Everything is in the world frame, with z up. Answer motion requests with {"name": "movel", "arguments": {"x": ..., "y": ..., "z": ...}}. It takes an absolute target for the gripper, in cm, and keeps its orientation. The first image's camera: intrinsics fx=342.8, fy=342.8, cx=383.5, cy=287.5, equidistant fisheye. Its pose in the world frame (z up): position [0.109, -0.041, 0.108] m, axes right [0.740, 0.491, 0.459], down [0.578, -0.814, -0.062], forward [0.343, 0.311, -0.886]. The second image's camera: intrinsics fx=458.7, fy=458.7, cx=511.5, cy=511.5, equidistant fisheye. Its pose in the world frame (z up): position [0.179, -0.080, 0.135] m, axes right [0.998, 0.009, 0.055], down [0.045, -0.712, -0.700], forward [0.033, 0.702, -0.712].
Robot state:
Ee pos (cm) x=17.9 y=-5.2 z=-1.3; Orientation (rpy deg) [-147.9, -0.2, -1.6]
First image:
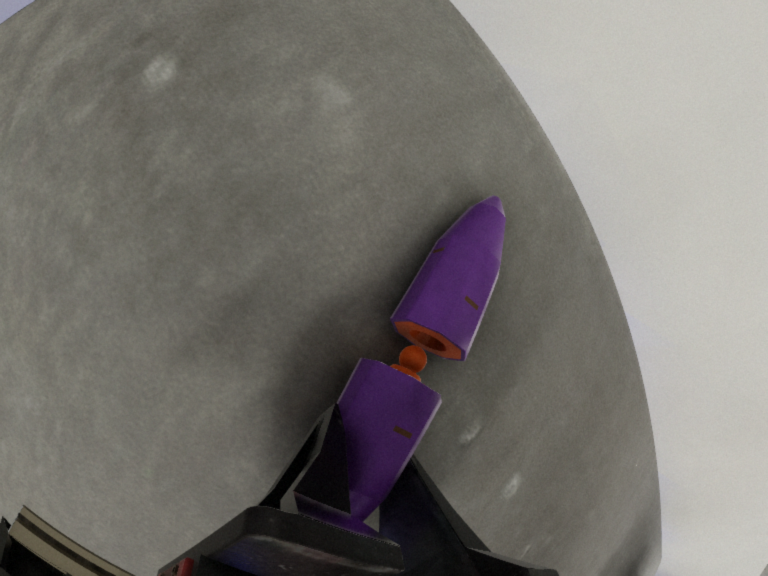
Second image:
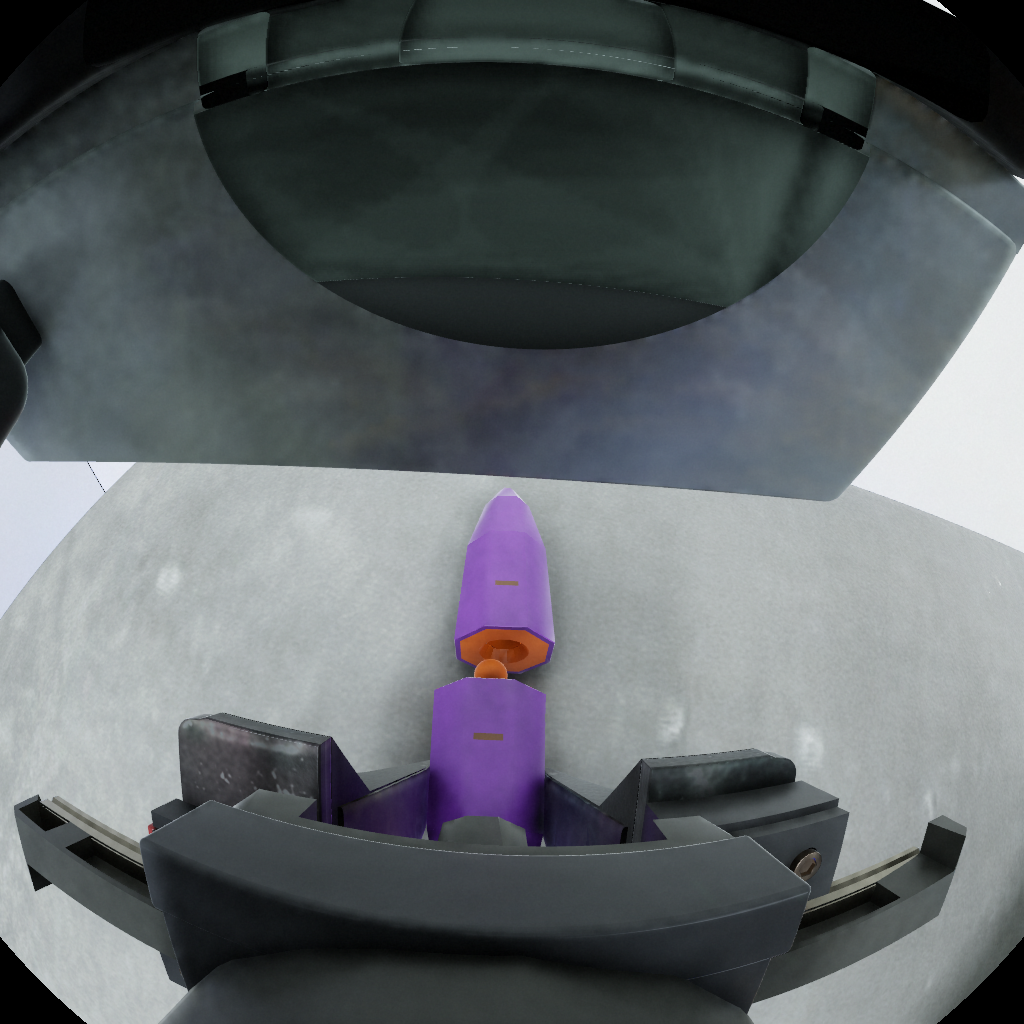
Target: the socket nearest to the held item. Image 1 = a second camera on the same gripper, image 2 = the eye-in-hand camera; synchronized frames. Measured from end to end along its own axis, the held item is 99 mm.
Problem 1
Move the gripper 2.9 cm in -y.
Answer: {"name": "movel", "arguments": {"x": 17.9, "y": -8.1, "z": -1.3}}

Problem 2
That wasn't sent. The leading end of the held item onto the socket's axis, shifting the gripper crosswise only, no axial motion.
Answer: {"name": "movel", "arguments": {"x": 18.3, "y": -5.2, "z": -1.6}}
